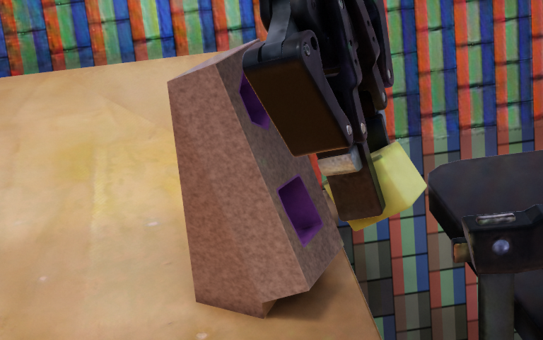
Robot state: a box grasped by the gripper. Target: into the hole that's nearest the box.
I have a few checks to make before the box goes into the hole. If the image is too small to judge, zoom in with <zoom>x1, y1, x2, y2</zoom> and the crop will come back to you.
<zoom>280, 100, 480, 300</zoom>
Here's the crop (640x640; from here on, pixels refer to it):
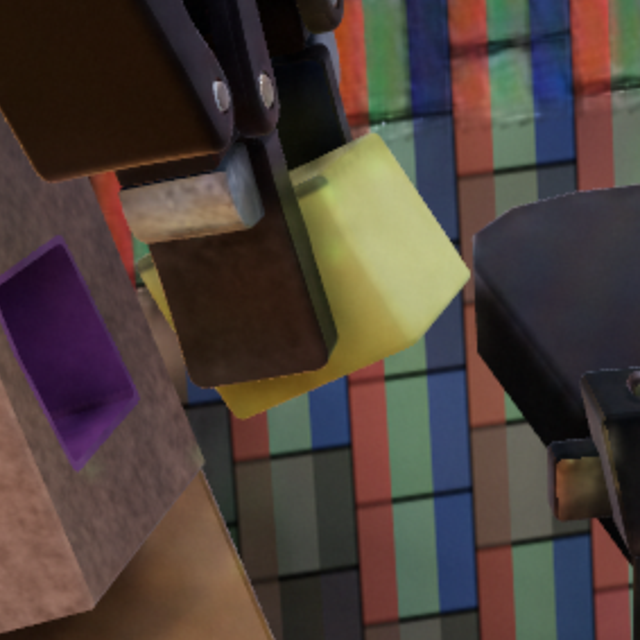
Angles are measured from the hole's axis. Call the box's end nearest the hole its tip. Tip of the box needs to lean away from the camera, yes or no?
No
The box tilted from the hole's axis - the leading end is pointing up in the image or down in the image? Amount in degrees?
down, 7°
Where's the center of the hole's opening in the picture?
(65, 345)
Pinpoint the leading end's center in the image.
(212, 313)
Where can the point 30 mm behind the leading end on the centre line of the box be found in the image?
(376, 237)
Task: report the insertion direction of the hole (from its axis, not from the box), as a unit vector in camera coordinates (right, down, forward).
[-0.86, 0.28, 0.44]
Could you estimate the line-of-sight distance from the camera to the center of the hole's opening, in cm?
53.3 cm
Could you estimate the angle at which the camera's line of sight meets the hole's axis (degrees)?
65°
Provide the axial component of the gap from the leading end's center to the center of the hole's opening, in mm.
25.3 mm
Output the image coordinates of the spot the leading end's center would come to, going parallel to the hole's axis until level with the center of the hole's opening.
(69, 355)
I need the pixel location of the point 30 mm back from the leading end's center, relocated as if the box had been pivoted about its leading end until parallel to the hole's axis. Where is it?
(389, 260)
